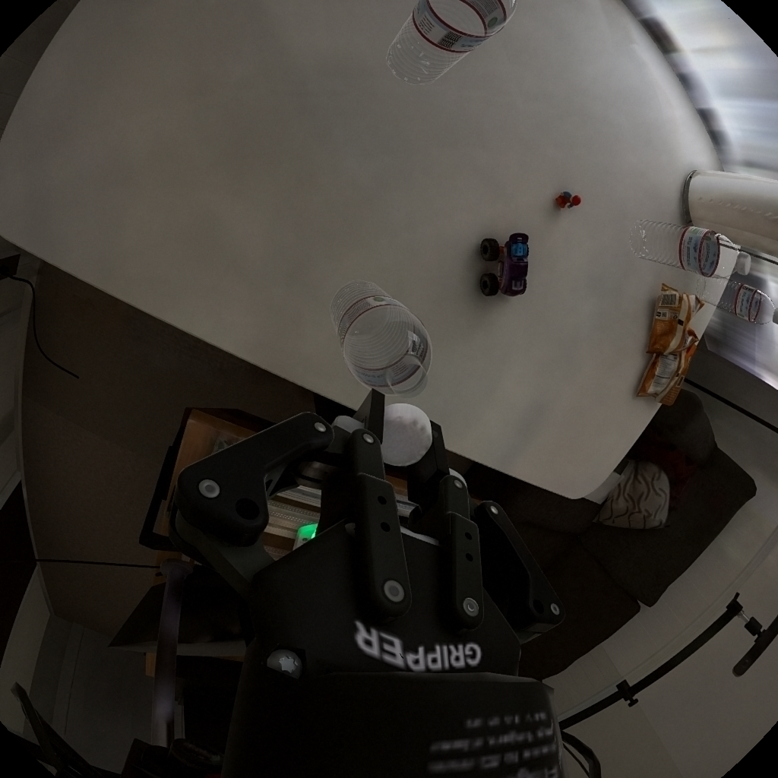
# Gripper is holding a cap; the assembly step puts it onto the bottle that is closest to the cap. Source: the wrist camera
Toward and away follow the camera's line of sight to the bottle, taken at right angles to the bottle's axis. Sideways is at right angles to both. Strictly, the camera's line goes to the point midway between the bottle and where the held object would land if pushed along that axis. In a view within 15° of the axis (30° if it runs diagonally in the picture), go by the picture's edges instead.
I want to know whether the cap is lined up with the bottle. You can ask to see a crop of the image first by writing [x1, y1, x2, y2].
[300, 290, 490, 480]
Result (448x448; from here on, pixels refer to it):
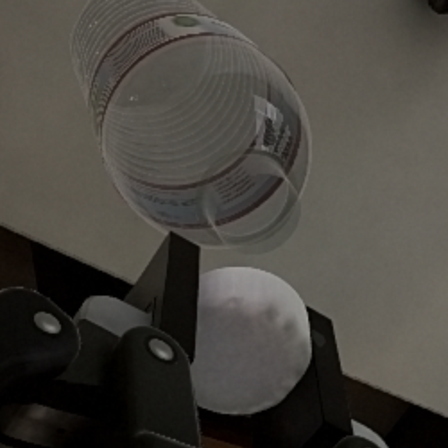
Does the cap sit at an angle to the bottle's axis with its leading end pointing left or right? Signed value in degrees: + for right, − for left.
13.0
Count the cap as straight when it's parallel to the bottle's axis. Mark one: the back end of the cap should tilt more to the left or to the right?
right
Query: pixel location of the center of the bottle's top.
(258, 215)
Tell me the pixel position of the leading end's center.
(236, 327)
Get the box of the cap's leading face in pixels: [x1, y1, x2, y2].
[165, 265, 308, 383]
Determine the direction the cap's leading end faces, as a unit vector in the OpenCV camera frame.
[0.01, -0.46, 0.89]
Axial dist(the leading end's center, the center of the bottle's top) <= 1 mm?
No
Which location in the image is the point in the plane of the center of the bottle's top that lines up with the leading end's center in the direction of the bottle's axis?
(186, 225)
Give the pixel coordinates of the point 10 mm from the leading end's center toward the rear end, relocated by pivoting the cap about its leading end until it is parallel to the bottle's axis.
(250, 356)
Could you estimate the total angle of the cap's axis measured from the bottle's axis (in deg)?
14.6 degrees
